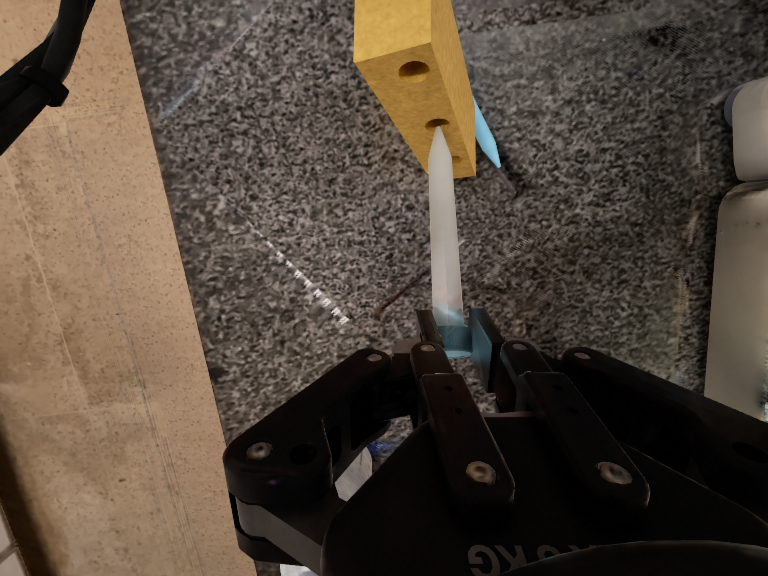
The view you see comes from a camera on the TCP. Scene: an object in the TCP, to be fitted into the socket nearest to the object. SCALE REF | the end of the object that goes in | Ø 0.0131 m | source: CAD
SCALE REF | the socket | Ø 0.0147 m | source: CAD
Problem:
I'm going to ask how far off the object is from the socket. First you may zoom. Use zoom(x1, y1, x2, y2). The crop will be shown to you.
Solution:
zoom(400, 110, 510, 220)
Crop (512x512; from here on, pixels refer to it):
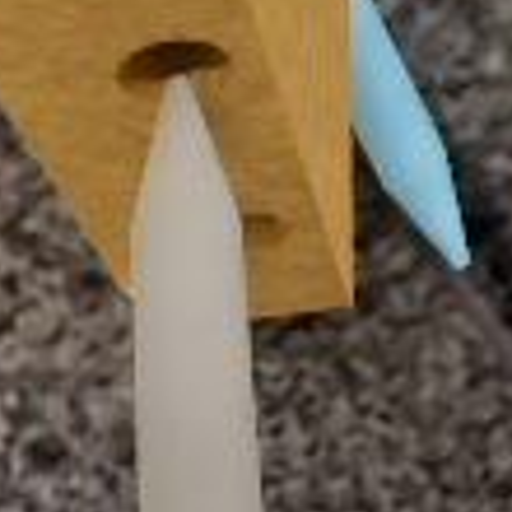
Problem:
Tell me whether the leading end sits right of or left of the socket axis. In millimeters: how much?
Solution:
right, 0.2 mm
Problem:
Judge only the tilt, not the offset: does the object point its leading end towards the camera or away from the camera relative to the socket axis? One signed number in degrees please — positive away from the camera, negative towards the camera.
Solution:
15
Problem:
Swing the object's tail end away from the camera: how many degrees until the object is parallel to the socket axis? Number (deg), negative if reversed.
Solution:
15
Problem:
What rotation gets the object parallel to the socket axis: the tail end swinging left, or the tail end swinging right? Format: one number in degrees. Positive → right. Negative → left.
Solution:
-2
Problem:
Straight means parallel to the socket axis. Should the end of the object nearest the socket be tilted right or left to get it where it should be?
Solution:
right
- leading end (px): (177, 84)
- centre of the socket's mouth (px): (175, 72)
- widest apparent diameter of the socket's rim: 120 px
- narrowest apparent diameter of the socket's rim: 63 px
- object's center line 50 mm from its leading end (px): (195, 421)
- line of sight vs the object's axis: 46°
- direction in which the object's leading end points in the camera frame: [0.01, -0.94, 0.35]
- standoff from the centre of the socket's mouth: 1.6 mm
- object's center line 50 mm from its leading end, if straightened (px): (177, 470)
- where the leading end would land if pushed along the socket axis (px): (177, 72)
